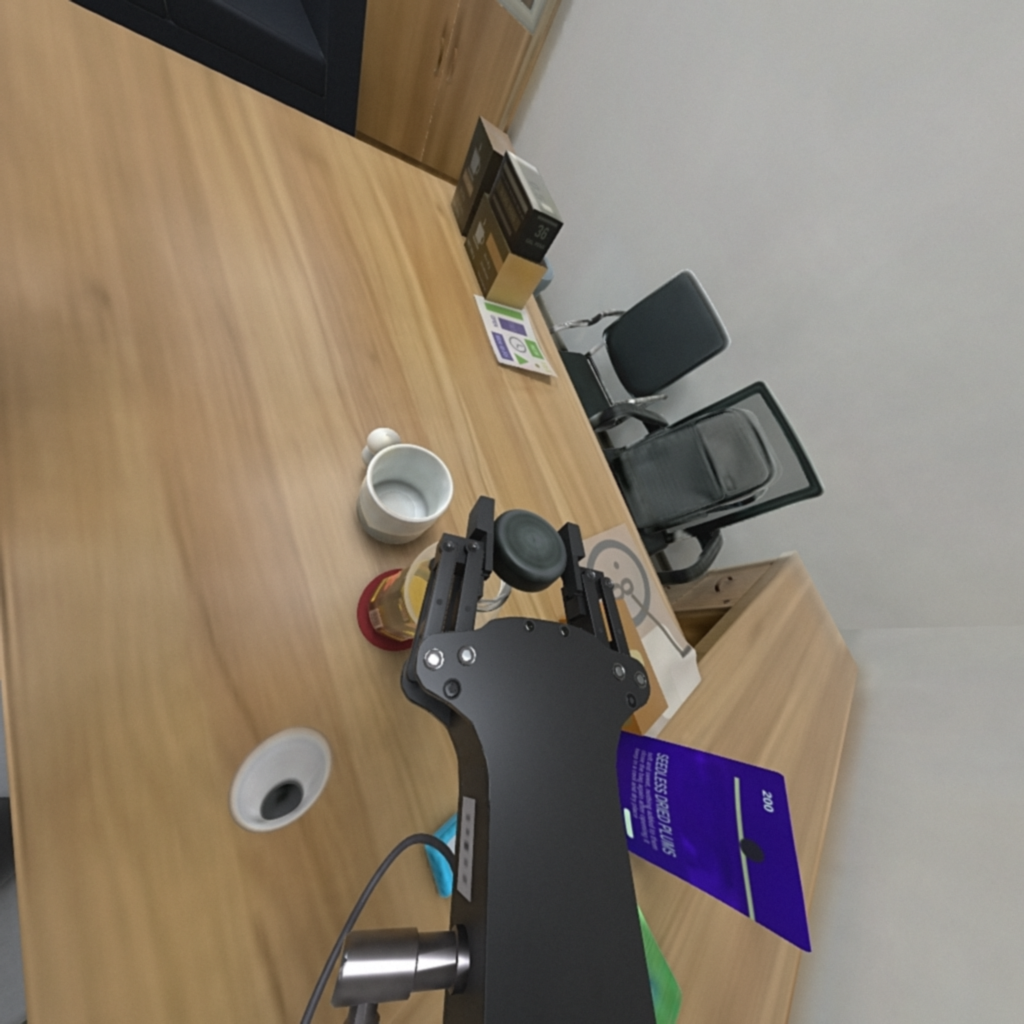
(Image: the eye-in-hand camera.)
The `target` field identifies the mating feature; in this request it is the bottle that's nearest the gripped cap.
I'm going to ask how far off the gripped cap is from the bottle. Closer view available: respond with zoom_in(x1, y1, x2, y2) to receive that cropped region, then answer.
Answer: zoom_in(430, 470, 580, 620)
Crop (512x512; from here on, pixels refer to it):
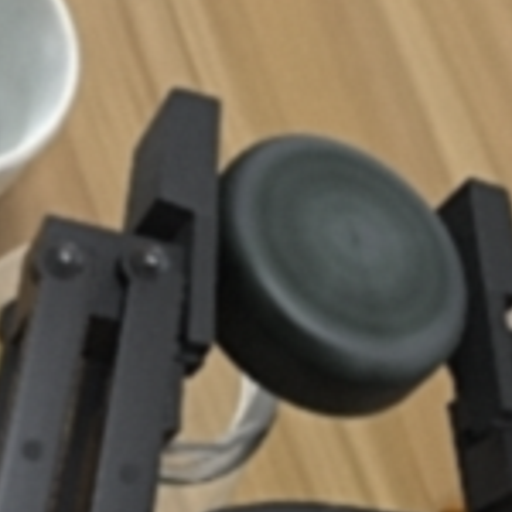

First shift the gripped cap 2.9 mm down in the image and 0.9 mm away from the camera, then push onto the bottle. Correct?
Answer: Not yet. Swing the gripped cap's back end 16.8° down in the image and 7.2° toward the camera, pivoting on its leading end. Then make that move, and slide it straight on.

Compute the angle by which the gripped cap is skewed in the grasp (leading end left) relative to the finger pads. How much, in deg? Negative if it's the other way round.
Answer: 0.8
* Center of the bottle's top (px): (205, 348)
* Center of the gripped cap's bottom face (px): (310, 287)
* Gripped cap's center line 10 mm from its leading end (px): (345, 250)
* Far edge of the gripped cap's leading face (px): (401, 256)
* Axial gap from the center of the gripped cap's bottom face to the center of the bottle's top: 37.2 mm
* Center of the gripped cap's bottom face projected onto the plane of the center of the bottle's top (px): (195, 335)
